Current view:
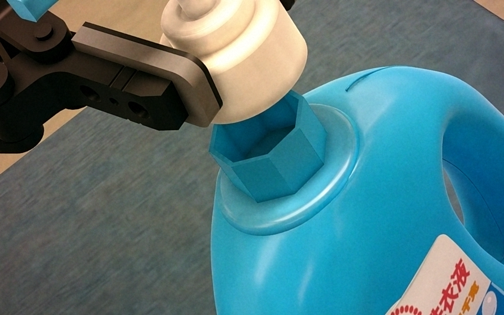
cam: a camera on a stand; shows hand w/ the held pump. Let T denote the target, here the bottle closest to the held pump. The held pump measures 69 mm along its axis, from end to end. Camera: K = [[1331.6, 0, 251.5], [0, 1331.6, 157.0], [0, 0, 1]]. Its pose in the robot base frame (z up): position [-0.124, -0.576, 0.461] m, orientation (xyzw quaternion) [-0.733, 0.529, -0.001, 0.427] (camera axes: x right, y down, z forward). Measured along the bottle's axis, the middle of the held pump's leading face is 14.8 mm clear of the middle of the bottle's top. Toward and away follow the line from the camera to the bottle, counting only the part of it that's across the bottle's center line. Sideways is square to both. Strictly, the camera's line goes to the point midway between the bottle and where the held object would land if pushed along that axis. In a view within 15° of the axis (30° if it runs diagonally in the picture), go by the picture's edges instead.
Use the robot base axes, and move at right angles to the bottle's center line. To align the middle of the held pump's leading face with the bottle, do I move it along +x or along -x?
-x
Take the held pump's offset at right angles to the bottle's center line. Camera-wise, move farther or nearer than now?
Nearer
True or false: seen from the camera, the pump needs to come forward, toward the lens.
True
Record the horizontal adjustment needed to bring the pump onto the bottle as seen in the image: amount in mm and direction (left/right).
5.8 mm left
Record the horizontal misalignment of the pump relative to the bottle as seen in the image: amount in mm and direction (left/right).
5.8 mm right
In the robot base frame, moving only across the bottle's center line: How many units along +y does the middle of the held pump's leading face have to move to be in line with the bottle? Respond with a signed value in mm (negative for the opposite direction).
2.7
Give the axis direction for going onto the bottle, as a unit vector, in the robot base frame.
[0.00, 0.00, -1.00]
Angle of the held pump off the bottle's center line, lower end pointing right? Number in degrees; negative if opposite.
0
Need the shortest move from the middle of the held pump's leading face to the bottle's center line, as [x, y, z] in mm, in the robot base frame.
[-5.3, 2.7, 0.0]
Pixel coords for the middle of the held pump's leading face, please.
[247, 73]
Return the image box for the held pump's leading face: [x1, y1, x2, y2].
[189, 26, 307, 124]
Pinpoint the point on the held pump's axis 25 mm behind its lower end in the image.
[203, 7]
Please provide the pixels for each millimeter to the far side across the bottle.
2.3
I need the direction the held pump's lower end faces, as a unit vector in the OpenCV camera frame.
[0.45, 0.64, 0.63]
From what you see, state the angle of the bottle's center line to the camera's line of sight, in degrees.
52°
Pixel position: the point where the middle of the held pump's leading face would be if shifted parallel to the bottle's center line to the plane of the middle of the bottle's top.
[271, 109]
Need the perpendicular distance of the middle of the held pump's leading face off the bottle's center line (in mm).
5.9 mm
